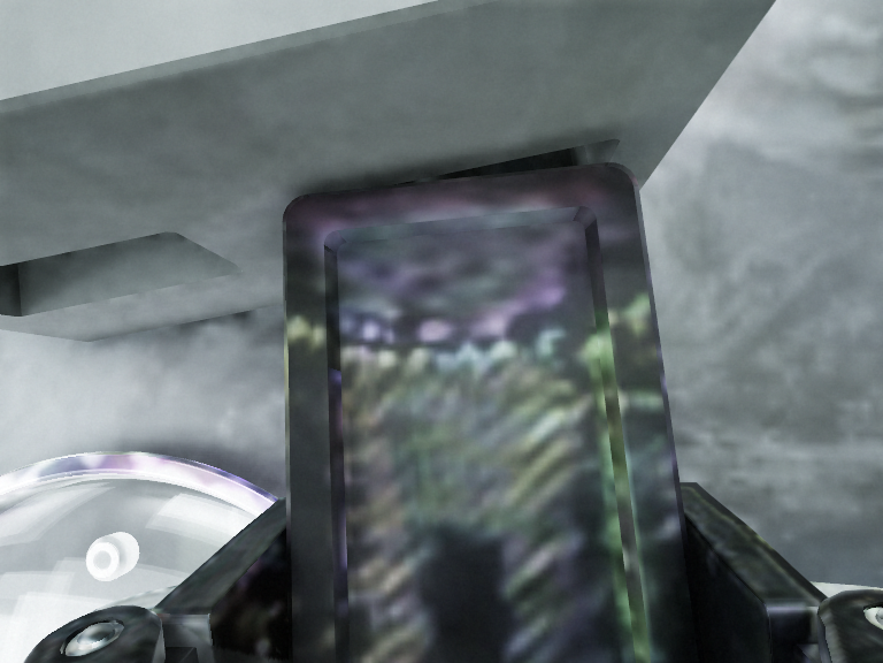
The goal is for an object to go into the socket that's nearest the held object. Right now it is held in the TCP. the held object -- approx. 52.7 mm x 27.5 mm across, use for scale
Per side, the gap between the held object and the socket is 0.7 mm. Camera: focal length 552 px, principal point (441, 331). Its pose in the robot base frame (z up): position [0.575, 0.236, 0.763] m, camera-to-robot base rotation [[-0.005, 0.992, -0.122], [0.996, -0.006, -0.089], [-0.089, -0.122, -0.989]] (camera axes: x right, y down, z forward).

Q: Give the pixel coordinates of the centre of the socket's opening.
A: (457, 204)
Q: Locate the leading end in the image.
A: (459, 211)
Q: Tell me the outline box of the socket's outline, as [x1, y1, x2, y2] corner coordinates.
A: [288, 137, 621, 253]
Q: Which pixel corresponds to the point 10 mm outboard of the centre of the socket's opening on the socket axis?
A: (466, 256)
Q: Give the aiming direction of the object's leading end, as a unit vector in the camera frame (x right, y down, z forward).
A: [-0.06, -0.98, 0.18]
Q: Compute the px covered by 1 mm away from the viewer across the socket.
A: 1.9
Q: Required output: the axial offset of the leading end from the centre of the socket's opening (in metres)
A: 0.0040 m
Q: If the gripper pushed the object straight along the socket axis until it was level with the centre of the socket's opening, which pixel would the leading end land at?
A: (455, 189)
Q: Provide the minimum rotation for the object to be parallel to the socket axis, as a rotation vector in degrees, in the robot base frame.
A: [-1, 3, 6]
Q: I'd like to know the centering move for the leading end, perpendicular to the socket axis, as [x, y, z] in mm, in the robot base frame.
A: [0.0, -0.1, -7.3]
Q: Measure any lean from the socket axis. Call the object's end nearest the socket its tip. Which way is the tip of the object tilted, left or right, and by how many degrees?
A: Right, 6 degrees
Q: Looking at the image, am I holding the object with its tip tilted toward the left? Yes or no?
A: No
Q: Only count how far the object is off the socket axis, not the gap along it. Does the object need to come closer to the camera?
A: No.
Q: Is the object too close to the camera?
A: Yes.
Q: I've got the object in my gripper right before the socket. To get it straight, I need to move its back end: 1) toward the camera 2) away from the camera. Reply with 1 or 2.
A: 2
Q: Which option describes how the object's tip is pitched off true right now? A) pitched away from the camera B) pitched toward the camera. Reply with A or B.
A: A
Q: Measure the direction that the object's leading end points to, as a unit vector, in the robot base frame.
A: [-1.00, -0.07, -0.05]
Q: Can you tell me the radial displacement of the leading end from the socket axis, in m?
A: 0.0073 m
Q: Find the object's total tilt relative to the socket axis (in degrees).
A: 7°
